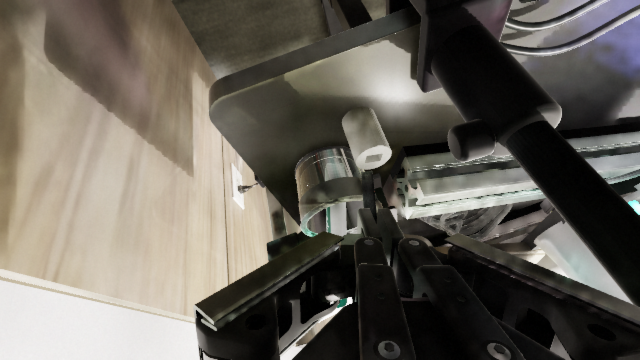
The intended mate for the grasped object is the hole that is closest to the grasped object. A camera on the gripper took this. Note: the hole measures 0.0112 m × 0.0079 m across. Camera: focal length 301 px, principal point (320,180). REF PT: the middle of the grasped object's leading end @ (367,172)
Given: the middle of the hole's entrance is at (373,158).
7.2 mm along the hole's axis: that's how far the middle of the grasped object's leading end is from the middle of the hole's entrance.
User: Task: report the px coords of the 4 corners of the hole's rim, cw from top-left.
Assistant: (366,155), (382,153), (380,160), (364,163)

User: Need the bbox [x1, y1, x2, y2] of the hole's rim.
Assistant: [364, 153, 382, 163]

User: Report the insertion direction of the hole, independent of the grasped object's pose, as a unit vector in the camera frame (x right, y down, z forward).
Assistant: [-0.21, -0.81, 0.54]

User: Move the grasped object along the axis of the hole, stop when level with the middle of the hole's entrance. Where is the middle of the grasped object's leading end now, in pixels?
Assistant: (363,164)

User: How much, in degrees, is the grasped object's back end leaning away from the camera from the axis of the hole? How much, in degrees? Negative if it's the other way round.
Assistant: -7

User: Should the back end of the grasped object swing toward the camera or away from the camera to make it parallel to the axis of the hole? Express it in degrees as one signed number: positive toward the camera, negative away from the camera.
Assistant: -7

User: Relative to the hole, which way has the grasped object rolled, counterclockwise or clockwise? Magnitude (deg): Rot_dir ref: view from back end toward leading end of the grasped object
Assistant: Hard to tell from this view: somewhere between 1 deg clockwise and 36 deg counterclockwise. A closer look or another angle would help.

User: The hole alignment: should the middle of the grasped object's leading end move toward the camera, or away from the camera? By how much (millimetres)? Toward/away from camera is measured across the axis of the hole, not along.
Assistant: toward, 2.3 mm

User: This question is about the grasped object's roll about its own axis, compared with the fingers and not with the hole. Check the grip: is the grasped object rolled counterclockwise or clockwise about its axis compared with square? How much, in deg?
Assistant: Unclear from this view: somewhere between 14 deg clockwise and 24 deg counterclockwise. A closer look or another angle would help.

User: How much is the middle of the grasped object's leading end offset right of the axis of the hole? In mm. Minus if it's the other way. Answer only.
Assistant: -7.4

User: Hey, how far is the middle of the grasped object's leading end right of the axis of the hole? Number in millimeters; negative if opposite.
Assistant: -7.4

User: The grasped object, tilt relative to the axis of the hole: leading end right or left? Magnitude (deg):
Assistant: right, 12 deg

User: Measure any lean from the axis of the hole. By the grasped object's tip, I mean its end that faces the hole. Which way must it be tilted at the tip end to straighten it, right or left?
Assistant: left
